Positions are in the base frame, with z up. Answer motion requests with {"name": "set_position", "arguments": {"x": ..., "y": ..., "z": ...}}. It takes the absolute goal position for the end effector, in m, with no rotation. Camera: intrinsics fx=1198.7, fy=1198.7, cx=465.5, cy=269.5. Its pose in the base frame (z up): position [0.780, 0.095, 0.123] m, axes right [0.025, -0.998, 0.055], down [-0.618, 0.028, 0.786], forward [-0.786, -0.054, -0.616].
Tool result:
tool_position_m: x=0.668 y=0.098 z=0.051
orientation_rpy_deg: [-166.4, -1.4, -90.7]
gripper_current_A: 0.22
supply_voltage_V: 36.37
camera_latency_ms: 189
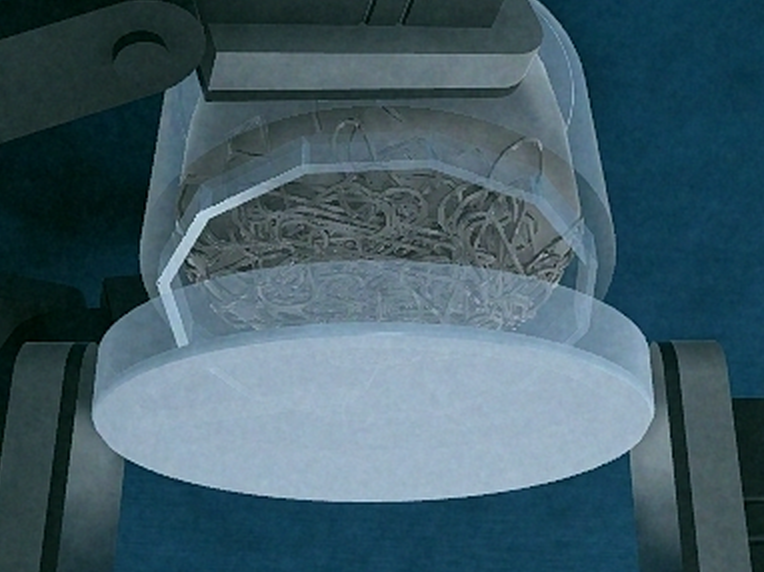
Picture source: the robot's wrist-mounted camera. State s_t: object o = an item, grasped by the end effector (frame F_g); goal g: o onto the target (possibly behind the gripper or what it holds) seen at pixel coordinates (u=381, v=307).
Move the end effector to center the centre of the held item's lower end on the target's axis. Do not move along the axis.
{"name": "set_position", "arguments": {"x": 0.662, "y": 0.098, "z": 0.051}}
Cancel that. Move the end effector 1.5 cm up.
{"name": "set_position", "arguments": {"x": 0.668, "y": 0.098, "z": 0.066}}
